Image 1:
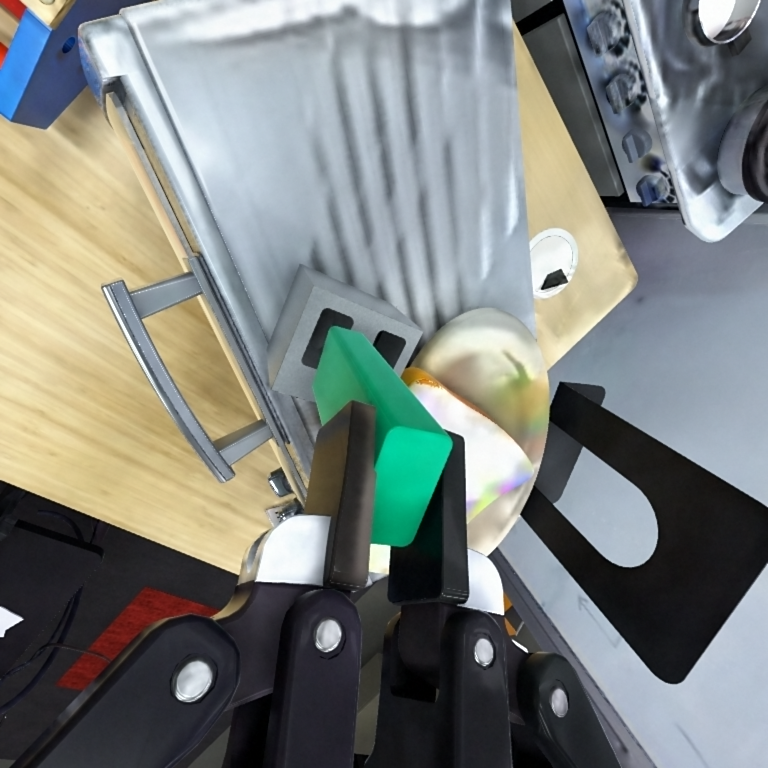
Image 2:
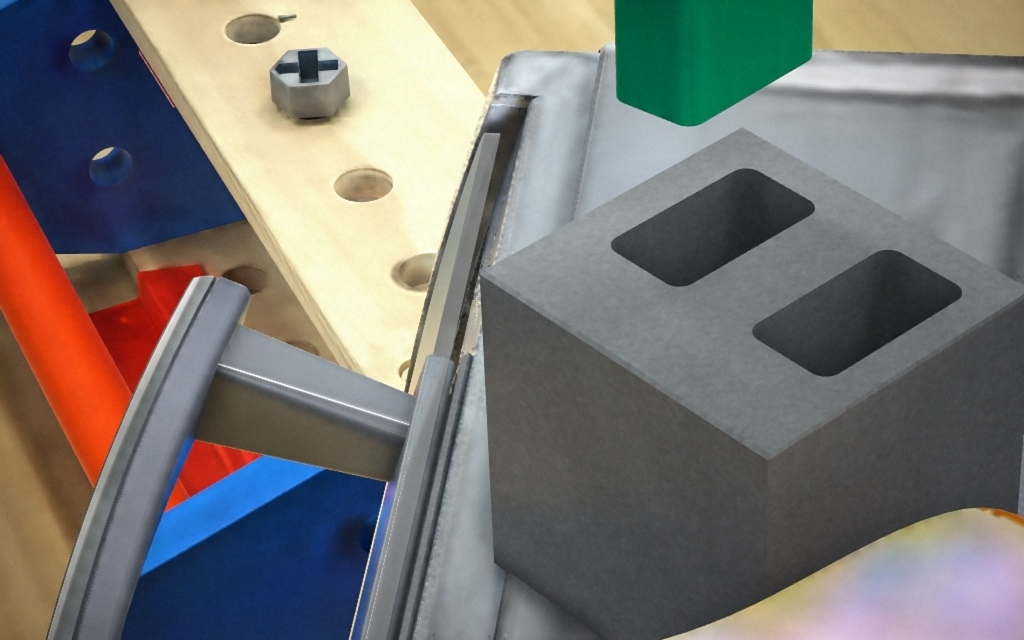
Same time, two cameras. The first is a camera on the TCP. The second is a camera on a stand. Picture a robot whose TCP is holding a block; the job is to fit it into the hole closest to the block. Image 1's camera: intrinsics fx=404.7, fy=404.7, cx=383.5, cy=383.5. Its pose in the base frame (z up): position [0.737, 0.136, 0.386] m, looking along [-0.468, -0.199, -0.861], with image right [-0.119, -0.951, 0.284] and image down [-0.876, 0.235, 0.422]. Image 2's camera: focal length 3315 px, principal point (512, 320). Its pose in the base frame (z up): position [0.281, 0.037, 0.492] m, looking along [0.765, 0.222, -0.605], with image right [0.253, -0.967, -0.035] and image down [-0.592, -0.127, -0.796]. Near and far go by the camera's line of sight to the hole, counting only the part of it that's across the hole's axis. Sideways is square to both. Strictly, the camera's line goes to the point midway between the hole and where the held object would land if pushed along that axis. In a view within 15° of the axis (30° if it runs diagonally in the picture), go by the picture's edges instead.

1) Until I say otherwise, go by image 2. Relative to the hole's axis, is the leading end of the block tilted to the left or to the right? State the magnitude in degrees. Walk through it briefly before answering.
Leading end at (715, 77)
10 mm back along its center line: (714, 14)
If it were straight, that would be at (715, 17)
The difference has a component of 0.3 px to the left
At about 7.13 px/mm, that's 0.3 / 7.13 = 0.0 mm
Its back end leans asin(0.0 / 10) = 0° that way
So: 0°

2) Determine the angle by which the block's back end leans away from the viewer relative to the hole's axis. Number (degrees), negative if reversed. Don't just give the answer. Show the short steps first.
If it were straight, the block would be seen about 57° from end-on
It's seen about 62° from end-on
Its back end leans 62 - 57 = 5° away from the viewer, so its leading end points toward the viewer
So: 5

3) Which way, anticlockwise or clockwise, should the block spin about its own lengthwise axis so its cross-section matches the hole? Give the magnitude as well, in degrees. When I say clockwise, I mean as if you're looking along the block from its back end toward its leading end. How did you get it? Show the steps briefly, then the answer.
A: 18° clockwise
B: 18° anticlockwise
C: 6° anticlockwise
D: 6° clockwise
Across its leading end, its midline runs from (674, 61) to (756, 93)
Matched to the hole, that would run from (677, 59) to (752, 95)
So it's rolled about 6° anticlockwise
So: D
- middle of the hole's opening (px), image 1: (327, 341)
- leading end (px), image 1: (338, 362)
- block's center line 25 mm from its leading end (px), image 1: (348, 383)
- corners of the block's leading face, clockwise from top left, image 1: (330, 324), (366, 334), (345, 397), (310, 390)
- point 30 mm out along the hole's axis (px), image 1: (339, 366)
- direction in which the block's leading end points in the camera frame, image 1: [-0.25, -0.35, 0.90]
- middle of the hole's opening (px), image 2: (713, 226)
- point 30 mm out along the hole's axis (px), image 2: (714, 53)
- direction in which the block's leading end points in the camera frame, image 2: [0.03, 0.85, 0.53]
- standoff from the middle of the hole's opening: 26.1 mm
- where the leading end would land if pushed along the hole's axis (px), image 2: (714, 226)
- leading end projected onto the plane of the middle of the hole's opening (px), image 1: (327, 341)
